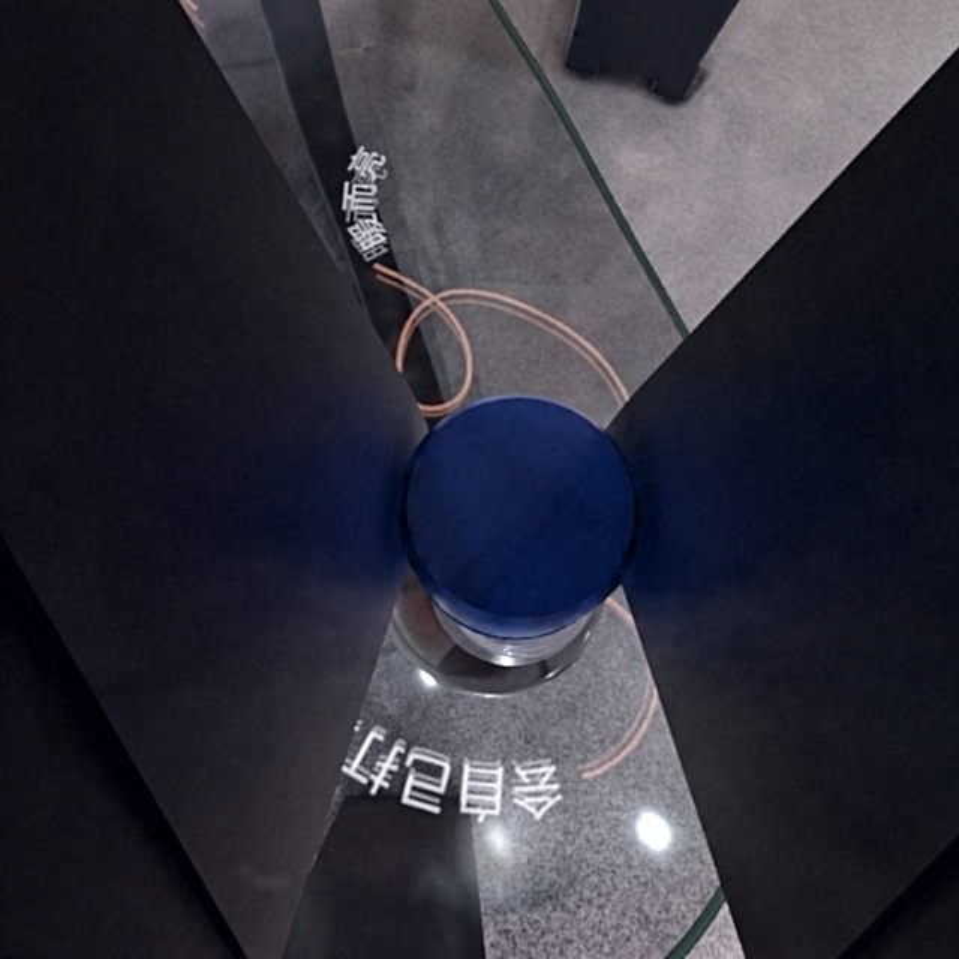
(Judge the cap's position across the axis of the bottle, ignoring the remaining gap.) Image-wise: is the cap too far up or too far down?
Too far up
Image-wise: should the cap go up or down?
Down
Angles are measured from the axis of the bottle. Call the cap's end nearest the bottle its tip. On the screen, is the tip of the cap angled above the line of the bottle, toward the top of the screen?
No
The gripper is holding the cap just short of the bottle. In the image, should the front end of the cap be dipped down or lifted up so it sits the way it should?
up
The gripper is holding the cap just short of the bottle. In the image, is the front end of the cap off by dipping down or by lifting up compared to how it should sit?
down
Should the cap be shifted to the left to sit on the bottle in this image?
No
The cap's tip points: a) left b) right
b
